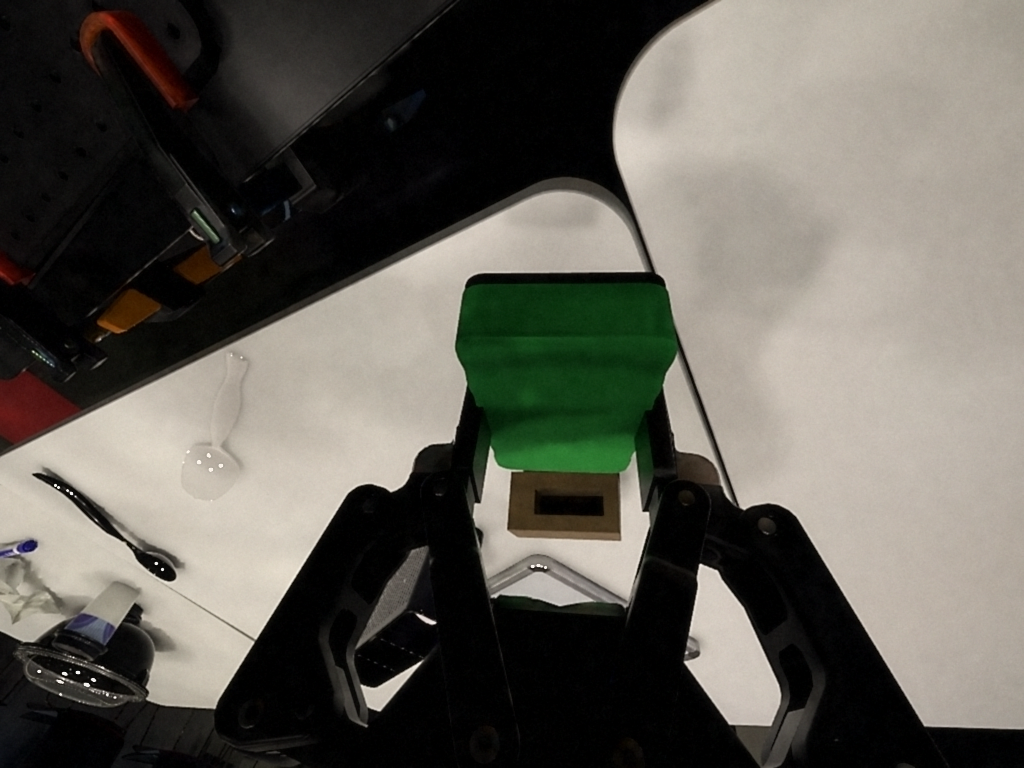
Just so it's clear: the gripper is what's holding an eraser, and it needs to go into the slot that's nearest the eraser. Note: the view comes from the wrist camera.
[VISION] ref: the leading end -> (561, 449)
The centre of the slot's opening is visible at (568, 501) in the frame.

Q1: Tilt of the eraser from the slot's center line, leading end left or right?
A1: left
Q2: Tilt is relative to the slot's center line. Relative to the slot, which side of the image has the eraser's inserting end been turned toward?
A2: Left
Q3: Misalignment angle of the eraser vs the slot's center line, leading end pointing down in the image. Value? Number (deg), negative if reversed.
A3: 1
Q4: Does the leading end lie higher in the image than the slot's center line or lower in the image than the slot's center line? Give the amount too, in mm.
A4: lower, 19 mm
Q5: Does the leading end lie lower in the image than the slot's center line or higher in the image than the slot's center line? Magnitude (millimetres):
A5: lower, 19 mm
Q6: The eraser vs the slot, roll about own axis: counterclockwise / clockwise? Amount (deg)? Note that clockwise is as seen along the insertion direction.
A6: counterclockwise, 1°
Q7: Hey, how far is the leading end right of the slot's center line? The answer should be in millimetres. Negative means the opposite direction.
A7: 20
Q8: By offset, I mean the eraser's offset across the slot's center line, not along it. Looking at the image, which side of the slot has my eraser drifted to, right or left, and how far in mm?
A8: Right, 20 mm
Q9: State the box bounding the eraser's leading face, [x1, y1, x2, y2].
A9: [504, 426, 618, 474]
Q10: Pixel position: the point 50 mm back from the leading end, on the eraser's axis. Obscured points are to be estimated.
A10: (562, 398)
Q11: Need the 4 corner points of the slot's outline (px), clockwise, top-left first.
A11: (534, 487), (603, 488), (603, 516), (533, 514)
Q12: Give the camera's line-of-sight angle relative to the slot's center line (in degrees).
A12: 15°
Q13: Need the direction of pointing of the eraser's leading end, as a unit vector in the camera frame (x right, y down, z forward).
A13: [0.09, 0.48, 0.87]
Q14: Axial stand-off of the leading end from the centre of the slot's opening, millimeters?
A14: Can't tell exactly from nearly end-on: roughly 168 to 207 mm. A look from the side would help.
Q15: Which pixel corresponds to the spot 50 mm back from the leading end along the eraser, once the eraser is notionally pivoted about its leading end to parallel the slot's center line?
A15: (540, 403)
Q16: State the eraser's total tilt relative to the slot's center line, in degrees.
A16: 9°
